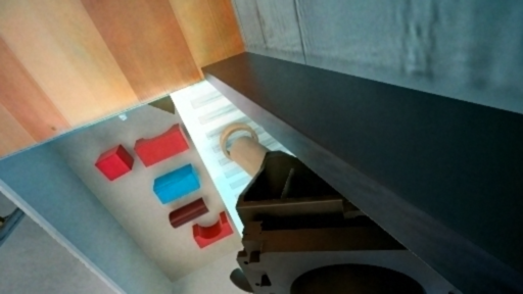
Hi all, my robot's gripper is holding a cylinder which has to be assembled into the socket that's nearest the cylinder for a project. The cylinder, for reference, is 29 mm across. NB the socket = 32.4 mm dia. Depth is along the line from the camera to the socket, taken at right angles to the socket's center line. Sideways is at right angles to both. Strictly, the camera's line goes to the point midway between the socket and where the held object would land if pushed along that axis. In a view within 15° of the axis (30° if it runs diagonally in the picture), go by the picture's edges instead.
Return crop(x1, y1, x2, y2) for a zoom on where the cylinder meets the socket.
crop(200, 100, 310, 210)
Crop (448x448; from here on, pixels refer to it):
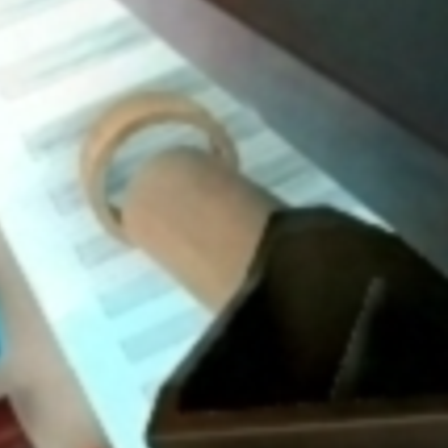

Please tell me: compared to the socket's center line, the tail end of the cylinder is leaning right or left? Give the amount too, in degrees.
right, 11.8°

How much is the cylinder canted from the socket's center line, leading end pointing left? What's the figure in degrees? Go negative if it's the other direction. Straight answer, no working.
11.8

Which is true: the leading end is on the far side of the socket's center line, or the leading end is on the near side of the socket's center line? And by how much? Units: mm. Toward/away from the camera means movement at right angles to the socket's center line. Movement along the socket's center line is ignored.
near side, 1.8 mm
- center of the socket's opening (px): (167,182)
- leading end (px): (175,201)
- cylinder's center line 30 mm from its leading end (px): (237,248)
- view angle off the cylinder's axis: 35.1°
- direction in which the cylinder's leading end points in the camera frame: [-0.52, -0.34, 0.78]
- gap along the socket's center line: 13.8 mm
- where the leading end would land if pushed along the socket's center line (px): (161,179)
